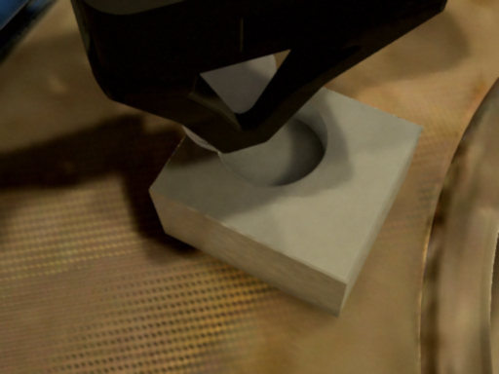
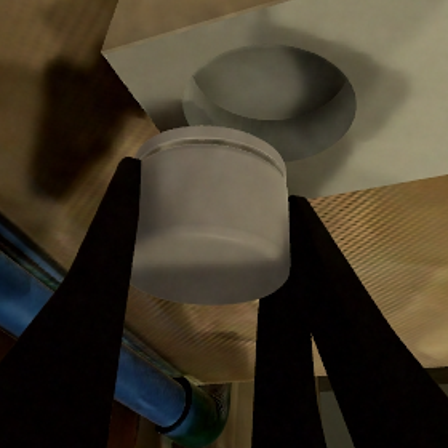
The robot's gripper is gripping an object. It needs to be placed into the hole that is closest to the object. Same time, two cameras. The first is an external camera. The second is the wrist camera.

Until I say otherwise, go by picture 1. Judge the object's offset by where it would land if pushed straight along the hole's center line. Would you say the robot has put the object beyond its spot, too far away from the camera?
Yes
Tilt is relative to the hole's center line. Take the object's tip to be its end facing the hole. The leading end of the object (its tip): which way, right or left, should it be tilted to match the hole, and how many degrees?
Left, 3°
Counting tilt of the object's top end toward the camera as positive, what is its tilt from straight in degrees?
4°
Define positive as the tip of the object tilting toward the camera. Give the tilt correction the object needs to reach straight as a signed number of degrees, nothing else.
4
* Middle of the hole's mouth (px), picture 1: [271, 137]
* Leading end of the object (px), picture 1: [228, 107]
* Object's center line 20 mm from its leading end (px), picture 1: [220, 70]
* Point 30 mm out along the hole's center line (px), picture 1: [270, 78]
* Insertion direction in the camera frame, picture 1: [0.04, 0.47, 0.88]
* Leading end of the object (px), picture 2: [209, 170]
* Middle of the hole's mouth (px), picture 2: [268, 109]
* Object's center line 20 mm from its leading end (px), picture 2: [202, 267]
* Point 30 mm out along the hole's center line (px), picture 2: [266, 242]
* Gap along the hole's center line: 10.6 mm
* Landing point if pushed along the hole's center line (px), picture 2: [213, 130]
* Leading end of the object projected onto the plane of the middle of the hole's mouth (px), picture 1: [231, 126]
